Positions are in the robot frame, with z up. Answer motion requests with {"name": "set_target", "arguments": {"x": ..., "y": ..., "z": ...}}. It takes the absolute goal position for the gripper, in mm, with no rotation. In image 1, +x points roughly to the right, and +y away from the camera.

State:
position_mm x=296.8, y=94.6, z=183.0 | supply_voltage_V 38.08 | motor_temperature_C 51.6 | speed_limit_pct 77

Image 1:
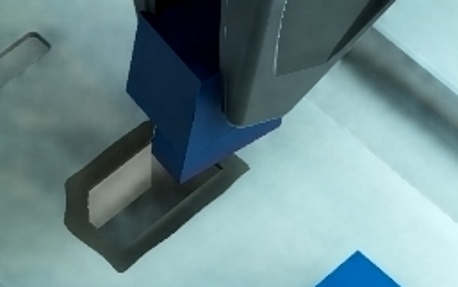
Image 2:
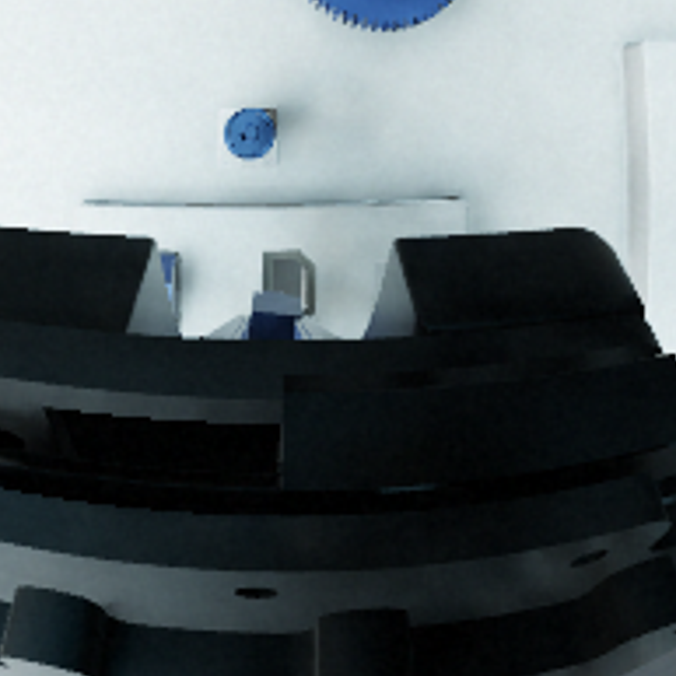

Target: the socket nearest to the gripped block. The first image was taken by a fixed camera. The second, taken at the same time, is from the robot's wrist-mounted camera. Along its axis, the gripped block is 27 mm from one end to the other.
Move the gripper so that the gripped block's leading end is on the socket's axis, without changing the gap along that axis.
{"name": "set_target", "arguments": {"x": 288.6, "y": 94.0, "z": 183.0}}
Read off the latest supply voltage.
38.08 V
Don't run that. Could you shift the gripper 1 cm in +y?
{"name": "set_target", "arguments": {"x": 296.8, "y": 104.6, "z": 183.0}}
